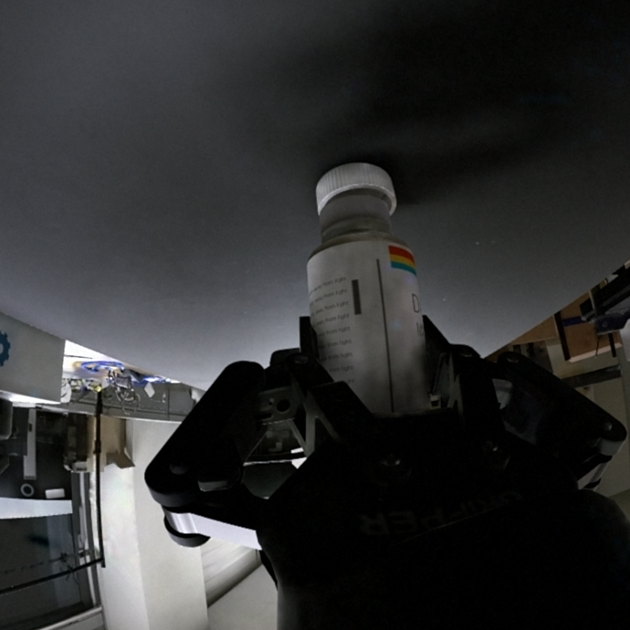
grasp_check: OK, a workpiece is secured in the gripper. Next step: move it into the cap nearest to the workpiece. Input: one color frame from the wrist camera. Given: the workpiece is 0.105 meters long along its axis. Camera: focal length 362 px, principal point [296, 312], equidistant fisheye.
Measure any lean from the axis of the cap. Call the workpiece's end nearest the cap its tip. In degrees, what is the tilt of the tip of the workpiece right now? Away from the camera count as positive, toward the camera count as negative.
-4°
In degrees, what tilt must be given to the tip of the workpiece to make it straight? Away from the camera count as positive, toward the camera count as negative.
+4°
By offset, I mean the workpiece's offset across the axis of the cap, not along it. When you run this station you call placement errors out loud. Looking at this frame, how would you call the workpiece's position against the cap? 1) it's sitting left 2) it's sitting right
1
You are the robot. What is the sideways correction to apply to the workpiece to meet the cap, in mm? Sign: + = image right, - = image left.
+2.0 mm
